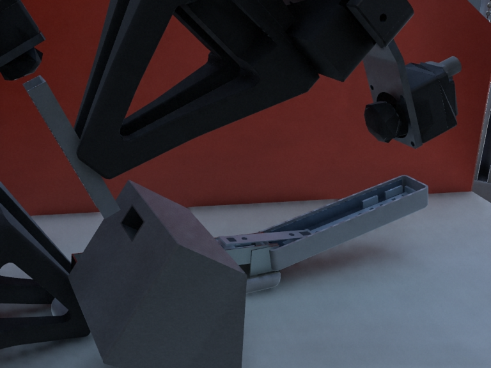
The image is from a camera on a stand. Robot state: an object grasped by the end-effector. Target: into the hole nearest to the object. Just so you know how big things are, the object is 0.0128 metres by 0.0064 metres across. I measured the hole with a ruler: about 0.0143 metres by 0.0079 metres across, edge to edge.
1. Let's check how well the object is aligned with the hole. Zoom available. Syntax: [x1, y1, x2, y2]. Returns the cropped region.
[0, 90, 230, 320]
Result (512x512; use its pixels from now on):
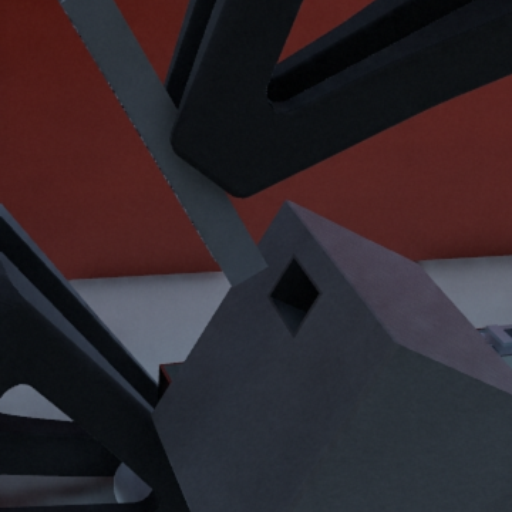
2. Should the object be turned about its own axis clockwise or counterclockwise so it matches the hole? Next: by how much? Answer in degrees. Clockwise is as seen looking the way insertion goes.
clockwise, 2 degrees
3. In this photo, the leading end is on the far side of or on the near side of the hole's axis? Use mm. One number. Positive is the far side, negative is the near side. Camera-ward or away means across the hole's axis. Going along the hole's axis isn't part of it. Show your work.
Leading end at (240, 263), hole at (293, 294)
Gap along the axis ≈ 12.1 mm
Pushed straight in, it lands at (302, 290)
Its miss has a component of 6.0 px to the near side
Scale that way ≈ 2.77 px/mm
Offset = 6.0 / 2.77 = 2.2 mm
So: -2.2
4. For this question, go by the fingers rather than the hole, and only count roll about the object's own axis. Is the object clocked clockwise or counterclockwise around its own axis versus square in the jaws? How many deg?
counterclockwise, 2 degrees
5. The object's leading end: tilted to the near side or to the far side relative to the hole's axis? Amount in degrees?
far side, 4 degrees
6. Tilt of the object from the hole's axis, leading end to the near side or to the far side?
far side
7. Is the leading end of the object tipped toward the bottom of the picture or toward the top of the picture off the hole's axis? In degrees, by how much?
down, 31 degrees
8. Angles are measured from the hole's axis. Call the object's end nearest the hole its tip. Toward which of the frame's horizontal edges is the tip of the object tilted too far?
Toward the bottom edge
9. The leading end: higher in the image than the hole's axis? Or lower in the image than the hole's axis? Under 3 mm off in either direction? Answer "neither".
neither
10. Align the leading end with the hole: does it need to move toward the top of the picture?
no
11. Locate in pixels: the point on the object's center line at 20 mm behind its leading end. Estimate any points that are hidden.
(180, 161)
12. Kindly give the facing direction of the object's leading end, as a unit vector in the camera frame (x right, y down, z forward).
[0.36, 0.80, 0.47]
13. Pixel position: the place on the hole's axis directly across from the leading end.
(232, 267)
